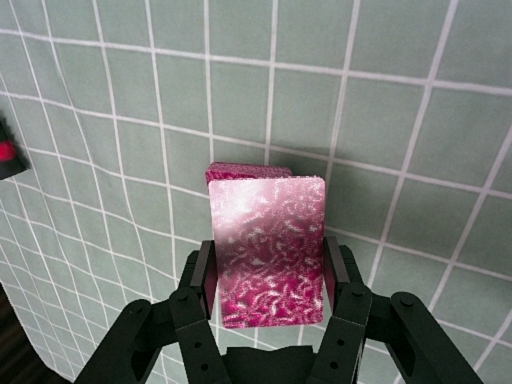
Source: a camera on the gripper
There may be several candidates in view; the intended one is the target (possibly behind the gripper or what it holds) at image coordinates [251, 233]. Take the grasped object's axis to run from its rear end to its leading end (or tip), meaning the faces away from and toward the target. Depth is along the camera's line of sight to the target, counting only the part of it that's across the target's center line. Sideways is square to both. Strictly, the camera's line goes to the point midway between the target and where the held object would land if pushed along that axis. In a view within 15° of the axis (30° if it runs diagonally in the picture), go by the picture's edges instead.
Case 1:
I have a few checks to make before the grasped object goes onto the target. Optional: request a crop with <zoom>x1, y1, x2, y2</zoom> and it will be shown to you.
<zoom>120, 40, 430, 350</zoom>
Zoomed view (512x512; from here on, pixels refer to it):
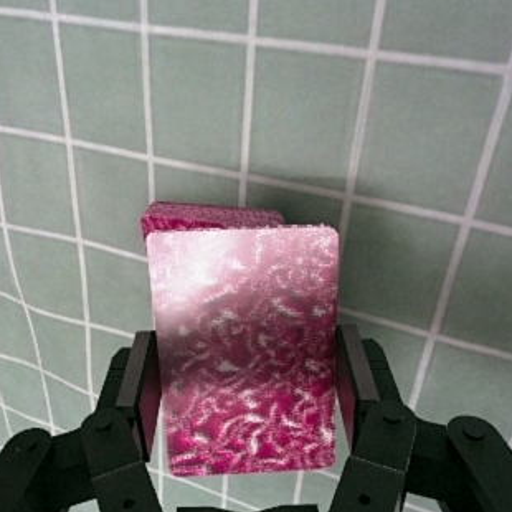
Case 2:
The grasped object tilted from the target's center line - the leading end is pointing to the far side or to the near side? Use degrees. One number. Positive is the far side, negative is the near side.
21
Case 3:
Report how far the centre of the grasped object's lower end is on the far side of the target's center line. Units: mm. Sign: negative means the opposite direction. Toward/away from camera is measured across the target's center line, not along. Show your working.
Leading end at (246, 354), target at (217, 319)
Gap along the axis ≈ 30.6 mm
Pushed straight on, it lands at (275, 303)
Its miss has a component of 44.6 px to the near side
Scale that way ≈ 1.92 px/mm
Offset = 44.6 / 1.92 = 23.2 mm
So: -23.2
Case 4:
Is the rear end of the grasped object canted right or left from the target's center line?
Right
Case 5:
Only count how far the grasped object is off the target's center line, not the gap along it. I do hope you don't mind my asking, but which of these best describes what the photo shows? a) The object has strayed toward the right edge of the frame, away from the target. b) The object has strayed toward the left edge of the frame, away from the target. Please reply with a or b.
a
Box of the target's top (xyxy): [140, 214, 289, 411]
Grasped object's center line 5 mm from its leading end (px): (246, 361)
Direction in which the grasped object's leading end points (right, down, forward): [0.04, -0.30, 0.95]
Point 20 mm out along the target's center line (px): (196, 349)
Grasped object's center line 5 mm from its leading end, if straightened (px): (240, 363)
